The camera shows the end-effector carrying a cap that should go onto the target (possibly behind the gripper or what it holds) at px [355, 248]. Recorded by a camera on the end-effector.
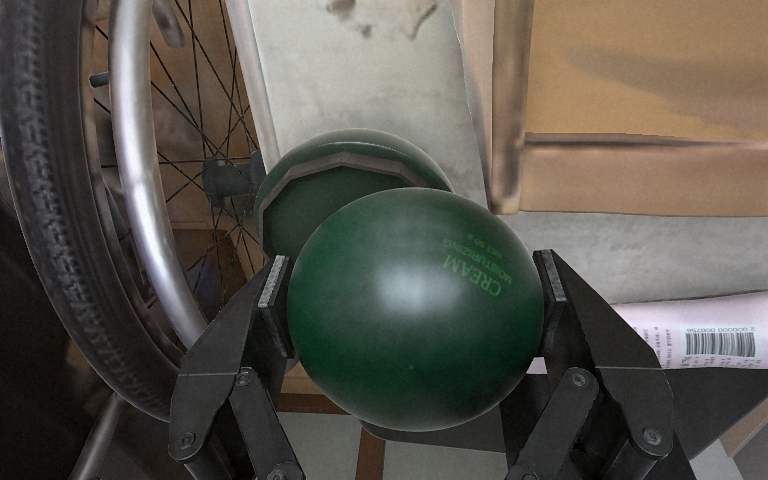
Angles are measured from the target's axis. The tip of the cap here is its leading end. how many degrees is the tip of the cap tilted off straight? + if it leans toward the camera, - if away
-21°
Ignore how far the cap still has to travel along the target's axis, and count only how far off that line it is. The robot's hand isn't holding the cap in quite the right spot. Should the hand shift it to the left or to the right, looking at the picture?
It should shift it to the left.
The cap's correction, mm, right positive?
-20.9 mm
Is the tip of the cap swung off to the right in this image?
Yes.
